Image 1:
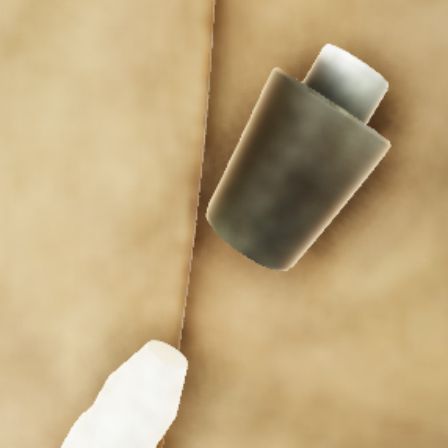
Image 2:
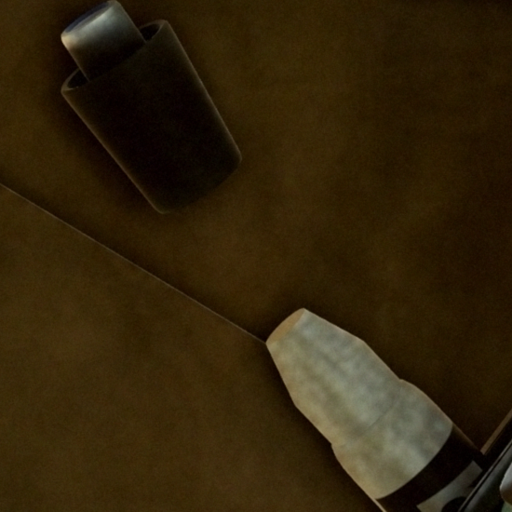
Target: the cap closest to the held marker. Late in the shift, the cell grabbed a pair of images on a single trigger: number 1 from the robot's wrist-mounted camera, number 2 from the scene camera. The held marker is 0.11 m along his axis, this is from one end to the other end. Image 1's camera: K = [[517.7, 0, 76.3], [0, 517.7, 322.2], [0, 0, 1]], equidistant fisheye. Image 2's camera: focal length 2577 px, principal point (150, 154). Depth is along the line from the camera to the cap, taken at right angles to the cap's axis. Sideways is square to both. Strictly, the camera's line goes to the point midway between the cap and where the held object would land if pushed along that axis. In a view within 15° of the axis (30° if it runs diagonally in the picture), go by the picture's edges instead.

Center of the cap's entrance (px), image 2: (199, 182)
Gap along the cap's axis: 26.6 mm
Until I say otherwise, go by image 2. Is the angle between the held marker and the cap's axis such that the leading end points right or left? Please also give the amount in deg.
Left, 9°
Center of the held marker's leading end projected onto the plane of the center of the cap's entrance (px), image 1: (250, 233)
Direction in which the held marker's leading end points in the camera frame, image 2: [-0.68, -0.72, -0.12]
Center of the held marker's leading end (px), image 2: (285, 326)
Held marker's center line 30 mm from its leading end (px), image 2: (416, 465)
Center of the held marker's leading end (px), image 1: (167, 354)
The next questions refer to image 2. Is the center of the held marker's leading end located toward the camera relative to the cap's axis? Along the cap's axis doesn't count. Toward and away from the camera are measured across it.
No
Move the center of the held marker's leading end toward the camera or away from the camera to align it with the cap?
Toward
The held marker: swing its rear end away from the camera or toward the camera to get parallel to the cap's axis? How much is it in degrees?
Away, 5°
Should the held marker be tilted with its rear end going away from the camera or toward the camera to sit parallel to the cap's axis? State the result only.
Away
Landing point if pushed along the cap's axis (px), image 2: (190, 186)
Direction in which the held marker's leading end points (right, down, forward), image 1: [0.40, -0.81, -0.42]
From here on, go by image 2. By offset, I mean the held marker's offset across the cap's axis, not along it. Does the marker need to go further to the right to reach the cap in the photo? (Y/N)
Y
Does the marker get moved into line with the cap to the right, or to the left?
right
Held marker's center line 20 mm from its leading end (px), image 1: (118, 435)
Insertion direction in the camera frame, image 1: [0.38, -0.72, -0.58]
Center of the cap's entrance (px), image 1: (249, 237)
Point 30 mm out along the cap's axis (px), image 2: (306, 341)
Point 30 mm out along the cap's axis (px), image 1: (156, 372)
